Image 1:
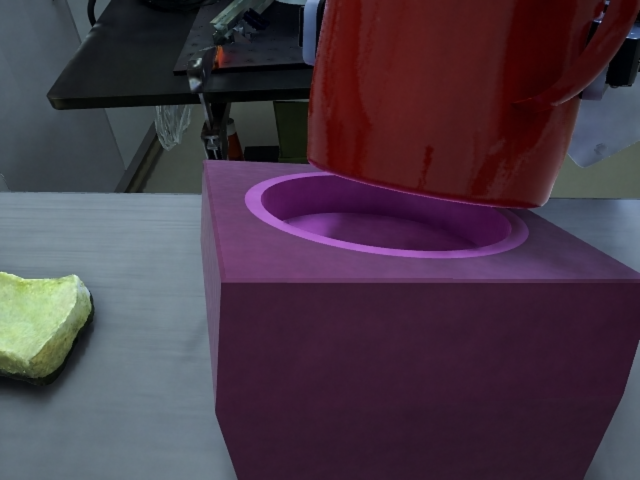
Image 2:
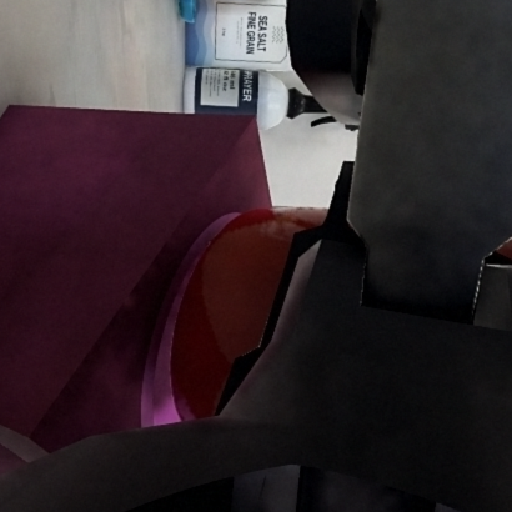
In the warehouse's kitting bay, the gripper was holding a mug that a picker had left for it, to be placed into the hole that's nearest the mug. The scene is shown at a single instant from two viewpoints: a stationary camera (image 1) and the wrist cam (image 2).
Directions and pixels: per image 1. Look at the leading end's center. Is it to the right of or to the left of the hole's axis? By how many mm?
Right, 11 mm

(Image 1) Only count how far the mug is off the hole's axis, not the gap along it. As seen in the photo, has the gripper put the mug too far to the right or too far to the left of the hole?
It has put it too far to the right.

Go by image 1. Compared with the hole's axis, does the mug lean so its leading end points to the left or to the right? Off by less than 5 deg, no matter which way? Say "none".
none

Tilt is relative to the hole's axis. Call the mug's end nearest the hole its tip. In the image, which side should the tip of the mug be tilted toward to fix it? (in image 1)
Right

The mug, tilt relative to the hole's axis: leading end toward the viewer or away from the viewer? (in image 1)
Toward

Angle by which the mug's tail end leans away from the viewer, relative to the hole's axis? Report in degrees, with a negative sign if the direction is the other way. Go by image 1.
7
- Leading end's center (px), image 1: (420, 183)
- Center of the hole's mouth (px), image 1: (383, 206)
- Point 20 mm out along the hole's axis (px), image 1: (391, 146)
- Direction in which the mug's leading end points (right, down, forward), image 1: [-0.17, 0.96, 0.22]
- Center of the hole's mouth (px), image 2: (221, 341)
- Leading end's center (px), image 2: (242, 321)
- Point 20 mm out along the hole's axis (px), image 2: (273, 354)
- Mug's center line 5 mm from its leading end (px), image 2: (254, 325)
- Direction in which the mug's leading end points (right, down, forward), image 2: [-0.84, -0.14, 0.52]
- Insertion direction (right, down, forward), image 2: [-0.90, -0.14, 0.40]
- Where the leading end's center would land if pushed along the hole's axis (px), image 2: (219, 316)
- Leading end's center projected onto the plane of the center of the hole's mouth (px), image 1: (416, 210)

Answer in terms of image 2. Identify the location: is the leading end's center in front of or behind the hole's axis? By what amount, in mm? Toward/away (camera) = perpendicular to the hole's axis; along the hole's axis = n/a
In front, 7 mm
